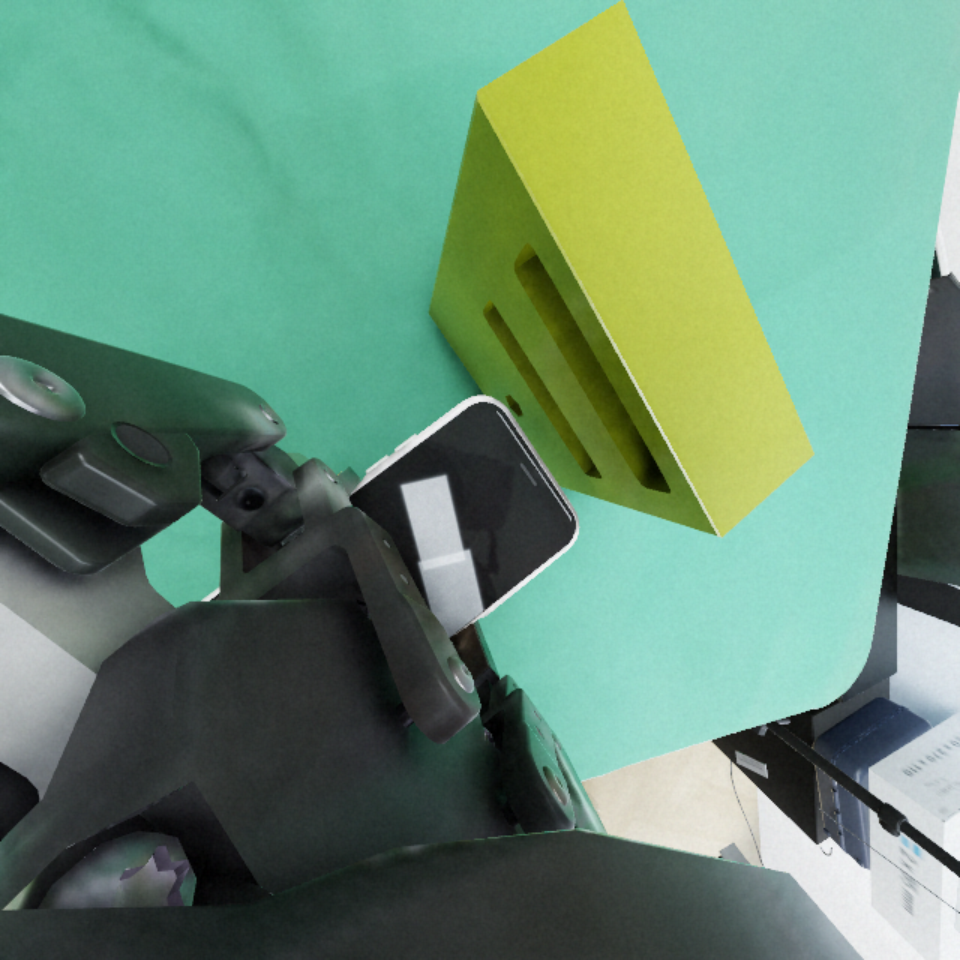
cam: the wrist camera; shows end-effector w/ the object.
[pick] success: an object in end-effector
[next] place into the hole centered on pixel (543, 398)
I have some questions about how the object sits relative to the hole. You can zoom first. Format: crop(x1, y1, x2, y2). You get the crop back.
crop(350, 170, 830, 650)
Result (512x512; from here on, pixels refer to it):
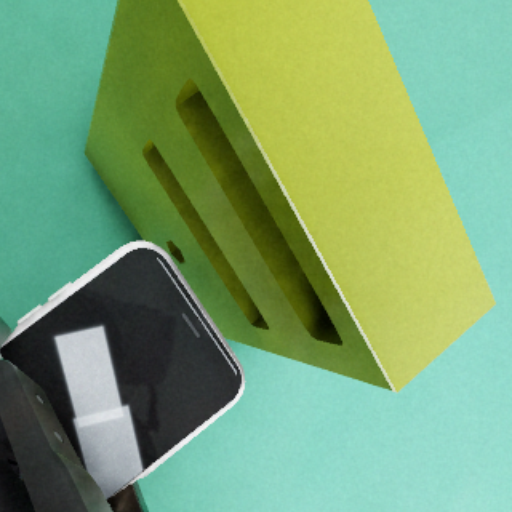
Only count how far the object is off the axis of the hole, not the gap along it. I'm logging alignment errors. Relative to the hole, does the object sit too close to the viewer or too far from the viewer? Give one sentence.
It sits too far from the viewer.
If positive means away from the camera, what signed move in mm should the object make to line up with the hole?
-10.2 mm
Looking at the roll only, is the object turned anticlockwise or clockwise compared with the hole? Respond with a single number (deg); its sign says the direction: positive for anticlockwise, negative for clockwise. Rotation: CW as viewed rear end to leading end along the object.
0
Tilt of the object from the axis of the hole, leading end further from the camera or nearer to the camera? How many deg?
3° nearer
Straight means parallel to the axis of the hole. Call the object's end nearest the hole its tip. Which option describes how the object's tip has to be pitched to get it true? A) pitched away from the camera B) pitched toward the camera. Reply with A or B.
A
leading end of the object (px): (203, 310)
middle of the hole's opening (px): (207, 243)
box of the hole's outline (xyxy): [139, 137, 271, 330]
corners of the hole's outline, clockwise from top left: (150, 137), (271, 330), (251, 326), (139, 153)
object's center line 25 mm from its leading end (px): (151, 350)
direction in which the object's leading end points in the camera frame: [0.79, -0.60, 0.06]
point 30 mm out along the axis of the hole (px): (141, 294)
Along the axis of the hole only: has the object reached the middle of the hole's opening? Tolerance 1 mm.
no
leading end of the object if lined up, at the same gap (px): (178, 265)
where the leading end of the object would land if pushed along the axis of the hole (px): (229, 289)
